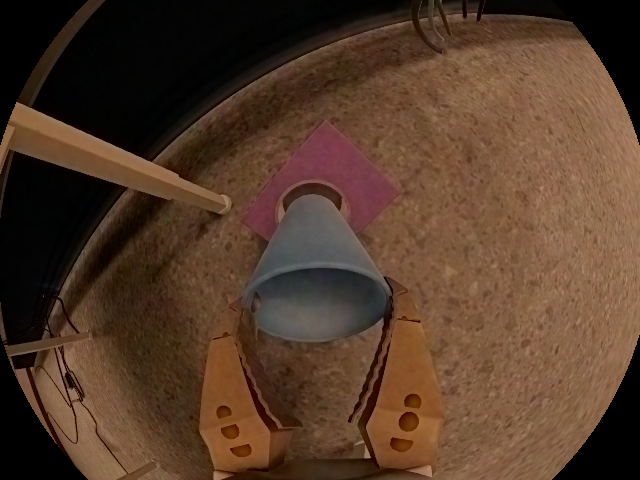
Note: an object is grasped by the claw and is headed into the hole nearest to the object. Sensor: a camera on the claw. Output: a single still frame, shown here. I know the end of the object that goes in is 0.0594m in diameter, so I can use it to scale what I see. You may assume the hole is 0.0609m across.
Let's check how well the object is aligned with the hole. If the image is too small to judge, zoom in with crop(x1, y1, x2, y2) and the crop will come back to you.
crop(210, 120, 450, 360)
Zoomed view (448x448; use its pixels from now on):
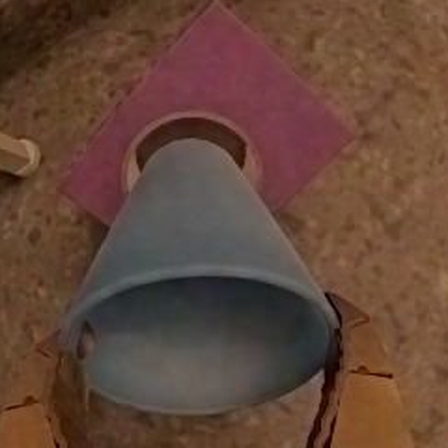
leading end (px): (190, 177)
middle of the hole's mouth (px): (192, 180)
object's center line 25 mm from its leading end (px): (192, 213)
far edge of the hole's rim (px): (195, 236)
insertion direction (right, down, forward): [-0.05, -0.48, 0.88]
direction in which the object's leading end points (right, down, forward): [-0.05, -0.67, 0.74]
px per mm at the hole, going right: 2.1
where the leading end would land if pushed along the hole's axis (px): (190, 171)
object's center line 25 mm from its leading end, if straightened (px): (191, 201)
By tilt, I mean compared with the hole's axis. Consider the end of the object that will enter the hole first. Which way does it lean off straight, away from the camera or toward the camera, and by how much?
Toward the camera, 13°
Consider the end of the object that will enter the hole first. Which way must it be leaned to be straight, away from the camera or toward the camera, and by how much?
Away from the camera, 13°
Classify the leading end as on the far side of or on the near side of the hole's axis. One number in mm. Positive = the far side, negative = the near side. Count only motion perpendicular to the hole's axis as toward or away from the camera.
-4.6
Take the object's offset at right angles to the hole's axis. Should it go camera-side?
No.
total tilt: 13°
